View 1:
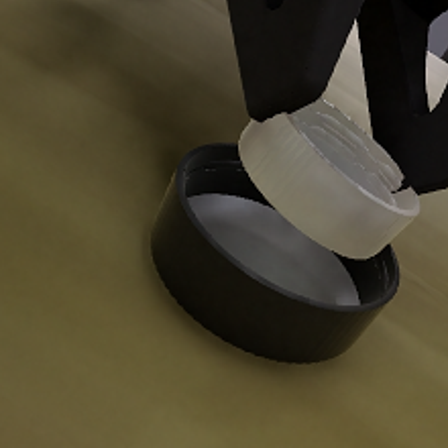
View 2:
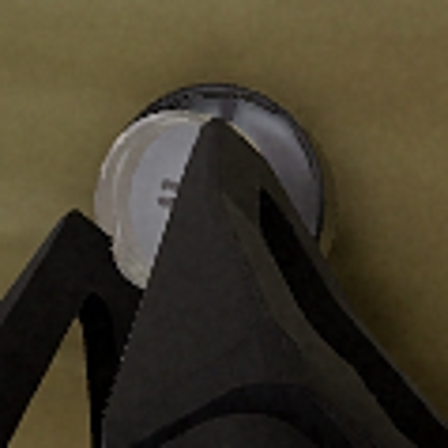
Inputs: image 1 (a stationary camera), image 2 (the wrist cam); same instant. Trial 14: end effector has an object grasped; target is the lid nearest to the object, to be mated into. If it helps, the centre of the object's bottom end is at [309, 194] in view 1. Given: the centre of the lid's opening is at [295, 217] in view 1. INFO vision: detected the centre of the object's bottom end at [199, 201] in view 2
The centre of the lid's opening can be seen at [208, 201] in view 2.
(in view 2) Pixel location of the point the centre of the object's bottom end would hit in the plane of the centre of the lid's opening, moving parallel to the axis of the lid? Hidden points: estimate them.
[208, 202]

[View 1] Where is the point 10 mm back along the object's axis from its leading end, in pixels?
[348, 151]

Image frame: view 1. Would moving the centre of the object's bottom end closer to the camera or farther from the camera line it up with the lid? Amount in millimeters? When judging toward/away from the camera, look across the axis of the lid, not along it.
closer, 0.3 mm

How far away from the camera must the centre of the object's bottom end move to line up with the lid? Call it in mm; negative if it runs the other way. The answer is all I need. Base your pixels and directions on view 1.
-0.3

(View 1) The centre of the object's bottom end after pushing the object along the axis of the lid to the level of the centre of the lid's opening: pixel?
[296, 216]

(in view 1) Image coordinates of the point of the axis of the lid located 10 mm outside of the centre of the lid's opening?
[323, 171]

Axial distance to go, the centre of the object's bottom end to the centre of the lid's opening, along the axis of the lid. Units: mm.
4.9 mm

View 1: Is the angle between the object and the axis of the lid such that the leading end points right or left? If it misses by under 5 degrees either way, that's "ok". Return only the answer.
left

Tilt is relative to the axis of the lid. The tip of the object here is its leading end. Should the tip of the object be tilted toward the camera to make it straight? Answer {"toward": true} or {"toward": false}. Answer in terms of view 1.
{"toward": false}

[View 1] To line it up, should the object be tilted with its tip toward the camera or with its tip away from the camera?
Tilt it 4° with its tip away from the camera.

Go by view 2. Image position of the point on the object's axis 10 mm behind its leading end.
[172, 201]

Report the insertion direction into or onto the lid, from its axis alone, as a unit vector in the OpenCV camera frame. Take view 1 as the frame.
[-0.47, 0.72, 0.52]

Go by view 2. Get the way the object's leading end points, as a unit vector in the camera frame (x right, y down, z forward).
[0.45, 0.19, 0.87]

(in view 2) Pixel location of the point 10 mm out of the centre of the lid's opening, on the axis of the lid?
[191, 197]
